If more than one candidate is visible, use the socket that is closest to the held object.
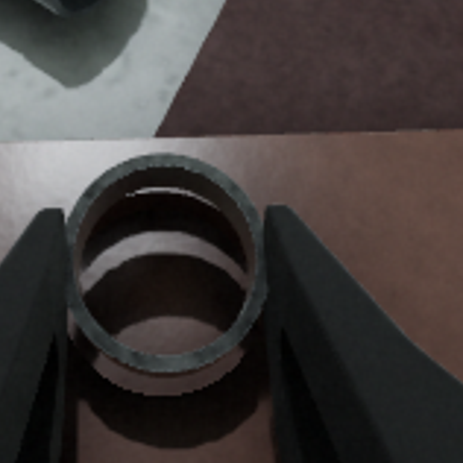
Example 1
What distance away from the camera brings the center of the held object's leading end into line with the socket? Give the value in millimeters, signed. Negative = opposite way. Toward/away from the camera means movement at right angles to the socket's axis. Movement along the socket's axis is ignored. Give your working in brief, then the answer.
Leading end at (163, 270), socket at (161, 285)
Gap along the axis ≈ 2.9 mm
Pushed straight in, it lands at (163, 278)
Its miss has a component of 7.0 px farther from the camera
Scale that way ≈ 6.95 px/mm
Offset = 7.0 / 6.95 = 1.0 mm
So: -1.0
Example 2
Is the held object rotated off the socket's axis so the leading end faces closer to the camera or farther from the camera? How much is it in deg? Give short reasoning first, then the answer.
If it were straight, the held object would be seen about 21° from end-on
It's seen about 10° from end-on
Its top leans 21 - 10 = 11° closer to the camera, so its leading end points farther from the camera
So: Farther, 11 deg
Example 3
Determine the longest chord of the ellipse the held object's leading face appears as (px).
203 px
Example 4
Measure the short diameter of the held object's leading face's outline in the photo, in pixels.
193 px
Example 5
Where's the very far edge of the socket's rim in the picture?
(167, 191)
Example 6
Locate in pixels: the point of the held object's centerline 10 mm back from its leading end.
(164, 257)
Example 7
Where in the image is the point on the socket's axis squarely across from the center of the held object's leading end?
(161, 277)
